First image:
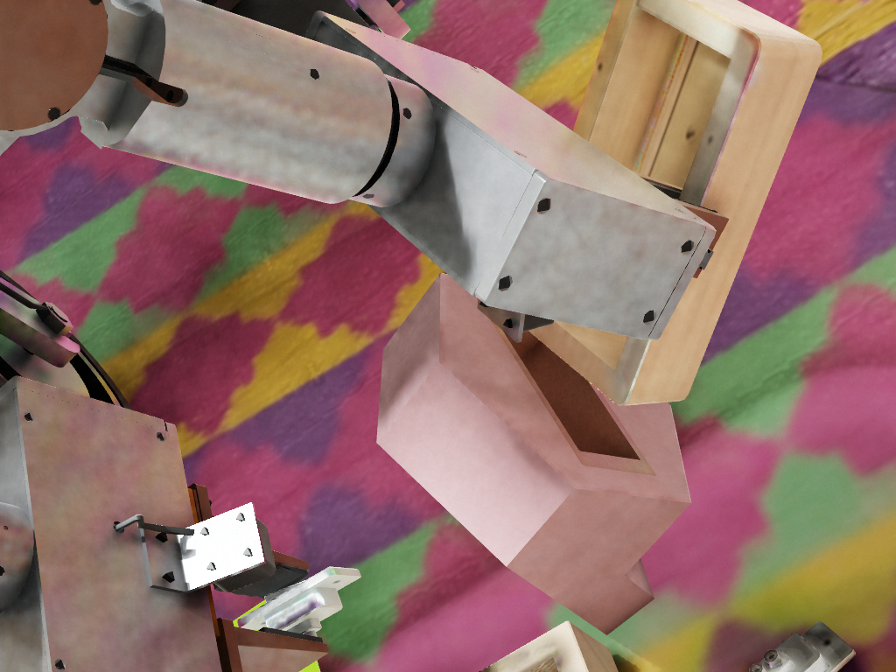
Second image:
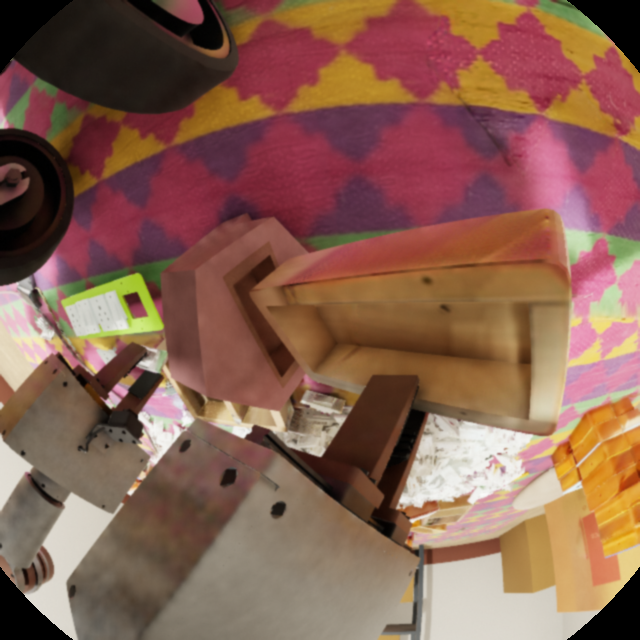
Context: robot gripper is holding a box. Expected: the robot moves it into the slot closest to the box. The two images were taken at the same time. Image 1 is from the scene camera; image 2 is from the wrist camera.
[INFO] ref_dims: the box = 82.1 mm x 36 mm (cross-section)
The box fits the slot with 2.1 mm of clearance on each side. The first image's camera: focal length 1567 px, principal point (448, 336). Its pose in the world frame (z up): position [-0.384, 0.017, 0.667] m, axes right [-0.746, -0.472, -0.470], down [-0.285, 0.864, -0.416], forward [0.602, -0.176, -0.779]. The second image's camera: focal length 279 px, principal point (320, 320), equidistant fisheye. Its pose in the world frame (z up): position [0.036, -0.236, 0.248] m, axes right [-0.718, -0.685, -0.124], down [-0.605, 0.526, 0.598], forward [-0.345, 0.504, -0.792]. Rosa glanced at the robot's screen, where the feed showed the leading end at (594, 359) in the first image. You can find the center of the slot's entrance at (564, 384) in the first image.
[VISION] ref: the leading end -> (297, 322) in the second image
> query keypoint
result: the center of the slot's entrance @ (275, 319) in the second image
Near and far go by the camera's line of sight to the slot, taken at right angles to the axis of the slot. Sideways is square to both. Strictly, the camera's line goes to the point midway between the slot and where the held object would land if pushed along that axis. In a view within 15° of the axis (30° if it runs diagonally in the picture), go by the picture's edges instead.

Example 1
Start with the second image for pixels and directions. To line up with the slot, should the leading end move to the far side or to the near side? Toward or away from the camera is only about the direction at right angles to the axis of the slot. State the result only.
near side
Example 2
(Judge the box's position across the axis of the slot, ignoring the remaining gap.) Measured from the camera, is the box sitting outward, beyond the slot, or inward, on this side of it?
Outward
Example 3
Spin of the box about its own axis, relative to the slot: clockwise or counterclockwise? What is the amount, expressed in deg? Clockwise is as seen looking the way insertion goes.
counterclockwise, 2°
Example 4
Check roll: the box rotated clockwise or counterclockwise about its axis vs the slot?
counterclockwise
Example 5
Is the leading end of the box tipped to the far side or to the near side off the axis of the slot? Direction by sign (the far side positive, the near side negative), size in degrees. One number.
18
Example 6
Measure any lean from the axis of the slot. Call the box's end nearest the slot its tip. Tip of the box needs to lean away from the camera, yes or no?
No
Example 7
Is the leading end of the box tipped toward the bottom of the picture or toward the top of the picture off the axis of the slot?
down
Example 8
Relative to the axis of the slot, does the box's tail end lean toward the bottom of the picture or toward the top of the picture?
up
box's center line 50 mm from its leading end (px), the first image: (631, 258)
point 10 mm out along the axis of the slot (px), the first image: (577, 368)
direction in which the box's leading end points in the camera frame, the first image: [-0.28, 0.87, 0.41]
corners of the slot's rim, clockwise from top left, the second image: (232, 285), (270, 254), (306, 344), (281, 378)
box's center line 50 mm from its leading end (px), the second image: (348, 325)
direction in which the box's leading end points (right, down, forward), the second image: [-0.63, -0.03, 0.77]
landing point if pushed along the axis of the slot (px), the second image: (278, 320)
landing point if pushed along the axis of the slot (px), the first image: (569, 389)
